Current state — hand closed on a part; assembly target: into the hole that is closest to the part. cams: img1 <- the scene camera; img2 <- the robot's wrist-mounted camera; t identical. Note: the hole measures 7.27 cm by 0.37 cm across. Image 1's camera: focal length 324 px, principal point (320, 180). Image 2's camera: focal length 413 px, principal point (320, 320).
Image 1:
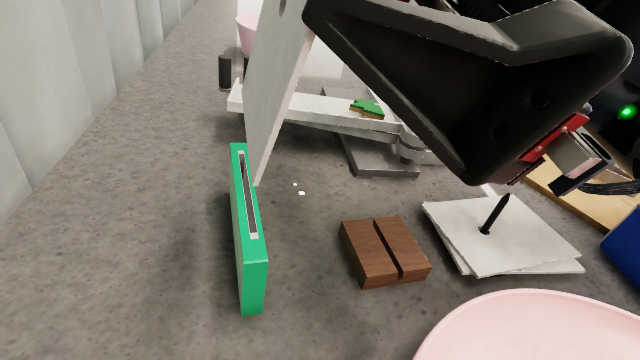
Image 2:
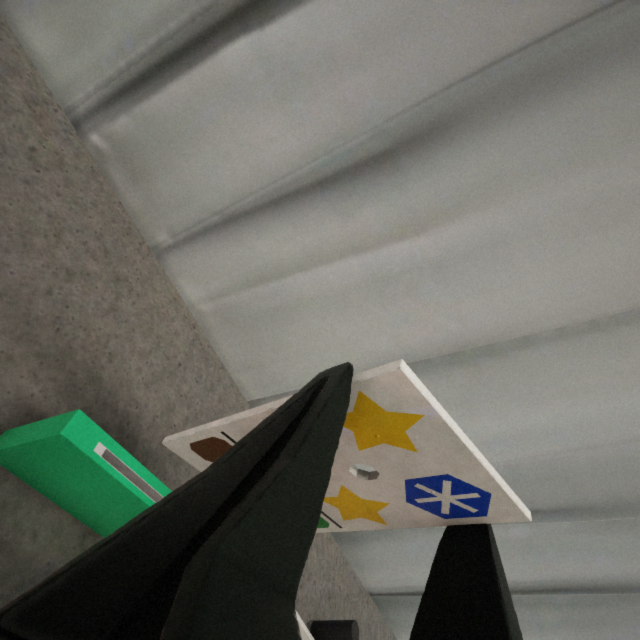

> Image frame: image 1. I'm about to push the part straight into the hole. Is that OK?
Not yet. Swing the part's back end 10° to the left and 12° away from the viewer, pivoting on its leading end. Then slide it straight in.
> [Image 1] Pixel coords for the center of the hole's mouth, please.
(246, 187)
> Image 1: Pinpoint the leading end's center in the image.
(248, 133)
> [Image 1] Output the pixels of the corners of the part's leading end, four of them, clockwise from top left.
(241, 91), (246, 92), (257, 186), (251, 185)
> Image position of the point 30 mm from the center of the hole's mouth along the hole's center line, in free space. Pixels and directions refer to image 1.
(248, 145)
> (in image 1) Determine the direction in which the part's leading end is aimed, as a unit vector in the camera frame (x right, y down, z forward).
[-0.37, 0.63, 0.69]
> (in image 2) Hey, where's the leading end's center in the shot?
(230, 489)
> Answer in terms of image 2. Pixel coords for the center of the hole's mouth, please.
(161, 501)
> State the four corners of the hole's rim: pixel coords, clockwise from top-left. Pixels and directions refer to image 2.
(106, 448), (209, 537), (206, 545), (101, 456)
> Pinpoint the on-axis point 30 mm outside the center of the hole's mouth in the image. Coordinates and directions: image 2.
(215, 492)
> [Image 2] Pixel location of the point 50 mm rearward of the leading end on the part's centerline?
(322, 474)
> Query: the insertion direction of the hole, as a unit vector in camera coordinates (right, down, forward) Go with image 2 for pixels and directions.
[-0.89, 0.28, 0.36]
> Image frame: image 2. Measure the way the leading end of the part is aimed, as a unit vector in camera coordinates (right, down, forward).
[-0.74, 0.34, 0.58]
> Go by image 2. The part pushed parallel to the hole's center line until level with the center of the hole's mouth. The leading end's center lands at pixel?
(161, 500)
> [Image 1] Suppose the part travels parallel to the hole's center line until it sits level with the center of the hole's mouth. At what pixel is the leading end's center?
(246, 187)
